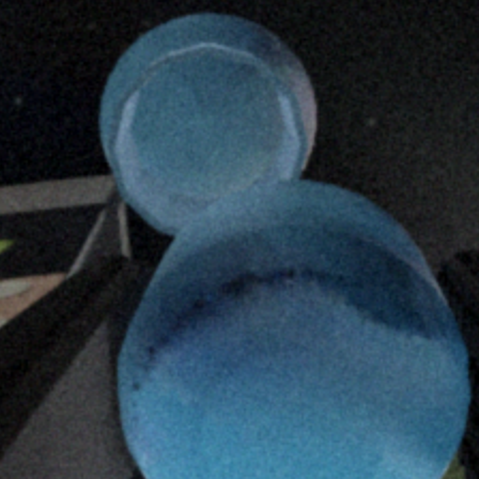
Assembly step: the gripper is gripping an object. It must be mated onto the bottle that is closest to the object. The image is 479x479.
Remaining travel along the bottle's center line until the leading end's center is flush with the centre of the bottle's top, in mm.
Unclear from nearly end-on: about 30 to 45 mm. A look from the side would settle it.
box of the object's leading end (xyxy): [149, 179, 436, 450]
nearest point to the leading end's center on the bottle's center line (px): (207, 183)
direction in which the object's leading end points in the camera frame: [-0.03, -0.44, 0.90]
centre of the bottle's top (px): (207, 146)
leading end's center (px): (293, 322)
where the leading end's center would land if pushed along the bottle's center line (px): (274, 256)
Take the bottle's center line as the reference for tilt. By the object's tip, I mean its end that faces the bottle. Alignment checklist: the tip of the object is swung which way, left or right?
right
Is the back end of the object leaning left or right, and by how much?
Left, 5°
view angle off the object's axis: 20°
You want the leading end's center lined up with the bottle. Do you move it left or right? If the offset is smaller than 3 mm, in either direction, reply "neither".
left
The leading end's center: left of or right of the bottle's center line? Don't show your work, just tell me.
right
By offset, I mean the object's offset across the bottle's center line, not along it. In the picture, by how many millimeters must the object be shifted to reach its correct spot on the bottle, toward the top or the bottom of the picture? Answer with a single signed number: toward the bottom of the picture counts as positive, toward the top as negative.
-19.3 mm
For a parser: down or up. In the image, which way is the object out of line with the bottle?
down
